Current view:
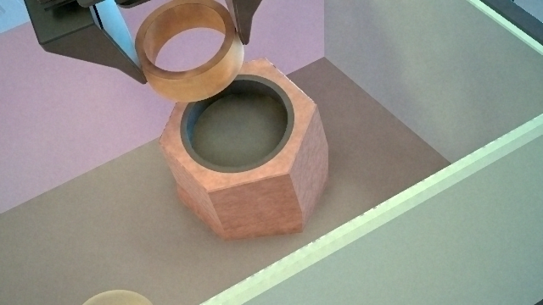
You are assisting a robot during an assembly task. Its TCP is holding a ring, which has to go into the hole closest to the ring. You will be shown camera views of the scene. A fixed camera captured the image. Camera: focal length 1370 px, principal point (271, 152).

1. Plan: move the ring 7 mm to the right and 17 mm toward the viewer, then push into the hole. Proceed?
Not yet. Swing the ring's back end 2.3 degrees toward the viewer, pivoting on its leading end. Then make that move, and guide it straight in.
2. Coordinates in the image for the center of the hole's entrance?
(236, 122)
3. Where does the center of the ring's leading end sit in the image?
(194, 60)
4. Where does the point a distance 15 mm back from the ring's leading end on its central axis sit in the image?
(184, 38)
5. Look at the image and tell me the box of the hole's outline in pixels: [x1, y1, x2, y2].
[186, 79, 287, 167]
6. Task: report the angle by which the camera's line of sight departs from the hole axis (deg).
34.0 degrees
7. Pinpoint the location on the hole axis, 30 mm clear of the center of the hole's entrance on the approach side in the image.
(222, 82)
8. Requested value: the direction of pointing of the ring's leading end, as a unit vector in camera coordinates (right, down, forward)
[0.21, 0.53, 0.82]
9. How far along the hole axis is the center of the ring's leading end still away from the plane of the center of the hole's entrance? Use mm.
27 mm
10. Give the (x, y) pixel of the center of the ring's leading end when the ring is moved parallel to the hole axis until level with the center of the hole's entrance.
(208, 97)
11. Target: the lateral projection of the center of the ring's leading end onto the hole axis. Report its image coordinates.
(223, 86)
